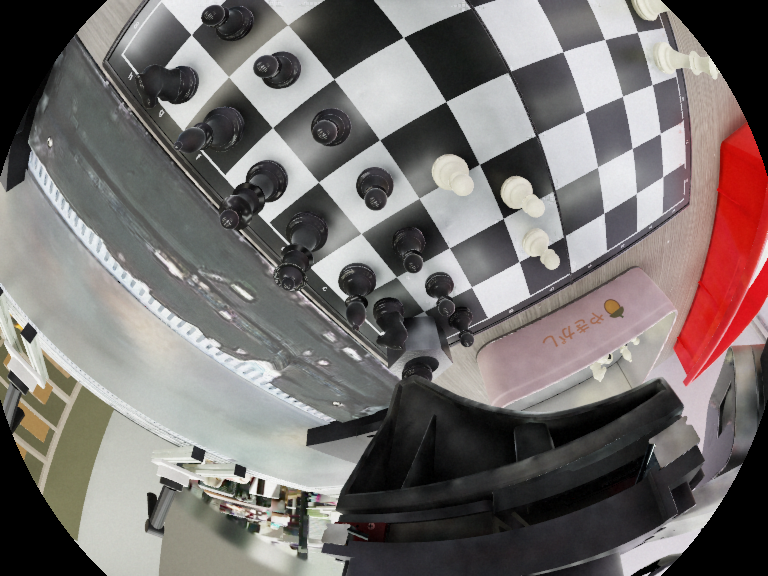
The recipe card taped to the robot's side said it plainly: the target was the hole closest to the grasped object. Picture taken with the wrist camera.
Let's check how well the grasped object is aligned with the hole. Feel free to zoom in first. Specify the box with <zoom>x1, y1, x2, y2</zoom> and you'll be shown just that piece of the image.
<zoom>350, 330, 450, 430</zoom>
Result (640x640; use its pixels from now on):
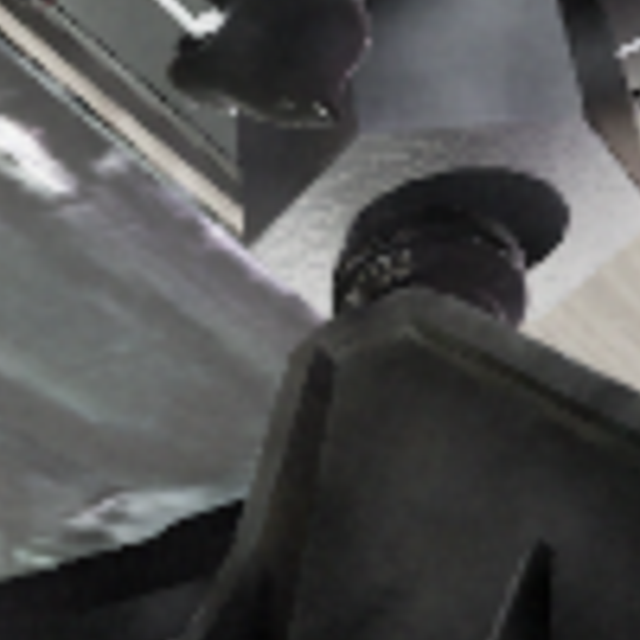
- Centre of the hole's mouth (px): (457, 235)
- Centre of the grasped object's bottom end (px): (426, 268)
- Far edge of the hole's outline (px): (466, 293)
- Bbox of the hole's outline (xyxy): [344, 167, 569, 296]
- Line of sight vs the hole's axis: 57 degrees
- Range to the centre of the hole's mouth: 16.5 cm
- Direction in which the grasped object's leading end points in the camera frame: [0.02, -0.49, 0.87]
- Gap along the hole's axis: 4 mm
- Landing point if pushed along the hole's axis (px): (421, 237)

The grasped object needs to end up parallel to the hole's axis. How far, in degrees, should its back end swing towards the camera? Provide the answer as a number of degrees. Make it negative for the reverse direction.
-11

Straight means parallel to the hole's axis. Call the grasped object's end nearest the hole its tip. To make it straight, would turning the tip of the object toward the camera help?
Yes

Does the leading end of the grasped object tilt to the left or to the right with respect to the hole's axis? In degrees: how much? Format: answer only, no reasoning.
Right, 2 degrees

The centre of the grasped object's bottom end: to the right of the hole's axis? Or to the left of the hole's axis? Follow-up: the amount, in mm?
Left, 3 mm

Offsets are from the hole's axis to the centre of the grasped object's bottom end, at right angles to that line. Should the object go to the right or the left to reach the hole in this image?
The right
